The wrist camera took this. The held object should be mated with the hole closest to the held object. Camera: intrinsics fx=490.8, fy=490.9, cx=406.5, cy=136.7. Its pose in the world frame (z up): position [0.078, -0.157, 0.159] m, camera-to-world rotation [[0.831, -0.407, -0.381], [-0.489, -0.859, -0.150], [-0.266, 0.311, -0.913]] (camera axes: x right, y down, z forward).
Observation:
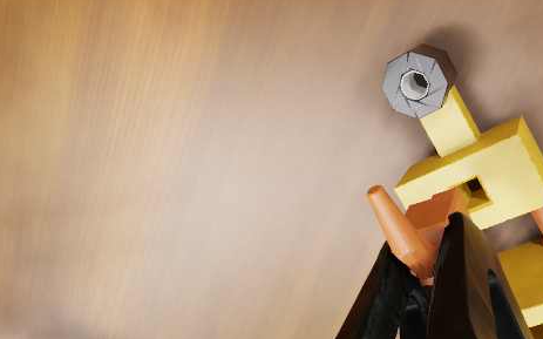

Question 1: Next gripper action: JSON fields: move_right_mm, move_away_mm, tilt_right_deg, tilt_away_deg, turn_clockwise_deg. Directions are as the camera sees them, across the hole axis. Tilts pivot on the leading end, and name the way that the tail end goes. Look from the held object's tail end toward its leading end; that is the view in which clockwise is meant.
{"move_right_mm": 4.9, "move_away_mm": 2.6, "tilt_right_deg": -2, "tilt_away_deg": -2, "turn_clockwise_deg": -5}
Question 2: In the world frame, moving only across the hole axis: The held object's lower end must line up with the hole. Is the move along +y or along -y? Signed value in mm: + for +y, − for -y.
-5.4
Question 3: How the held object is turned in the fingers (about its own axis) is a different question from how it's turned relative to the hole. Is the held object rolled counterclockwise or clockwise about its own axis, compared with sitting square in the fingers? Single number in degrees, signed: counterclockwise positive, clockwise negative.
-4
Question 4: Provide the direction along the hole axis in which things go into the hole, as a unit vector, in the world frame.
[0.00, 0.00, -1.00]
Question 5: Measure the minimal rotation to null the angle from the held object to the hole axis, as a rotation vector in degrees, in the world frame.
[-3, 0, 0]
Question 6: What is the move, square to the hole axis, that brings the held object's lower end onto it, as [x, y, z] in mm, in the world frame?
[1.4, -5.4, 0.0]
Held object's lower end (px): (451, 198)
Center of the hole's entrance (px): (470, 195)
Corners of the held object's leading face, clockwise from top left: (436, 191), (457, 184), (467, 204), (445, 211)
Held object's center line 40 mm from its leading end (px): (422, 284)
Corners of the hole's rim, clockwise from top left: (449, 188), (477, 176), (491, 203), (464, 213)
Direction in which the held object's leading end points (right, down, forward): [0.24, -0.35, 0.90]
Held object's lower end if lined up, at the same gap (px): (464, 212)
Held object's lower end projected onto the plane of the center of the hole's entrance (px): (458, 182)
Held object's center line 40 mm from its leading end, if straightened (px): (417, 277)
